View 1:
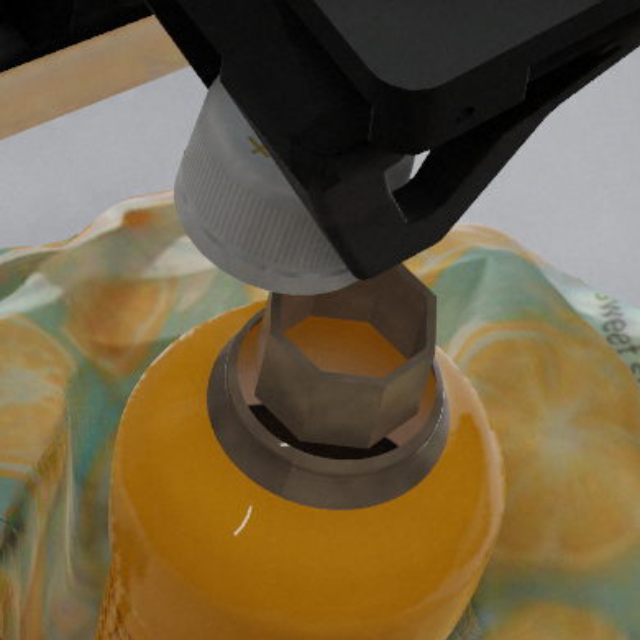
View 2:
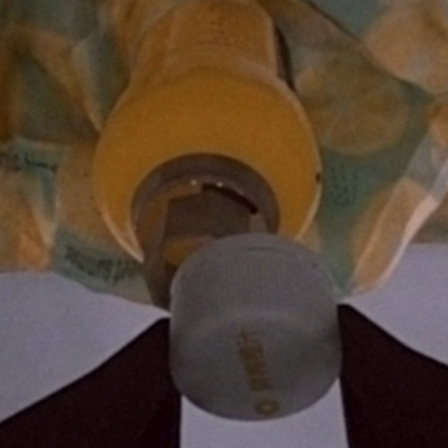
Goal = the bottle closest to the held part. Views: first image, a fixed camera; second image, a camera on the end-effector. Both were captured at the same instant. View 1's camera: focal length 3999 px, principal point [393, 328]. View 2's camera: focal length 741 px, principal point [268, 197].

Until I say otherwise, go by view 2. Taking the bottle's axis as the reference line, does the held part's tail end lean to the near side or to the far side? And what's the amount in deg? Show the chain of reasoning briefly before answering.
Leading end at [252, 293]
10 mm back along its center line: [254, 332]
If it were straight, that would be at [253, 327]
The difference has a component of 5.0 px to the far side
At about 4.2 px/mm, that's 5.0 / 4.2 = 1.2 mm
Its tail end leans asin(1.2 / 10) = 7° that way, so its leading end points to the near side
=> 7° to the far side
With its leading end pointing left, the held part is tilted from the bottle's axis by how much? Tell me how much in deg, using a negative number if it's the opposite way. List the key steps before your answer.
Leading end at [252, 293]
10 mm back along its center line: [254, 332]
If it were straight, that would be at [253, 327]
The difference has a component of 1.6 px right
At about 5.51 px/mm, that's 1.6 / 5.51 = 0.3 mm
Its tail end leans asin(0.3 / 10) = 2° that way, so its leading end points left
=> 2
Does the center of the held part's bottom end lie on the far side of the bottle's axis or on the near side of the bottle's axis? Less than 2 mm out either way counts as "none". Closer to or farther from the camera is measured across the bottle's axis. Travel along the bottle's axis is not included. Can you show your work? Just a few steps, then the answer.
View 2: leading end at [252, 293], bottle at [201, 278]
View 1: leading end at [281, 211], bottle at [354, 314]
Let g be the gap along the axis, d the offset away from view 2's camera, and s the offset to the right in view 2
s ≈ 10.6 mm
In view 2 it looks 2.1 mm out along the axis: 0.61 g + 0.79 d - 0.04 s = 2.1
In view 1 it looks -13.7 mm across the axis (right is positive): 0.77 d - 0.64 s = -13.7
Solving: g = 15.8 mm, d = -9.0 mm
=> near side
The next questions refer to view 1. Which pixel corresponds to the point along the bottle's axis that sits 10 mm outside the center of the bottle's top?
[365, 273]
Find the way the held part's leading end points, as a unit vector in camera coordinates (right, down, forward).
[-0.25, 0.63, 0.74]
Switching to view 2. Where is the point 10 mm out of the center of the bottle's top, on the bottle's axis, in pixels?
[199, 308]
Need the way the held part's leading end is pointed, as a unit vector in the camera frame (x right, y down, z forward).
[-0.06, -0.62, 0.78]
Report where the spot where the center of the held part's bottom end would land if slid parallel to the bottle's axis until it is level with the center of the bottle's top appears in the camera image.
[251, 245]
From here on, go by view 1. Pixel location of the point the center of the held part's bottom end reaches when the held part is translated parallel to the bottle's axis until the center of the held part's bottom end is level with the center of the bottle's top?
[265, 277]
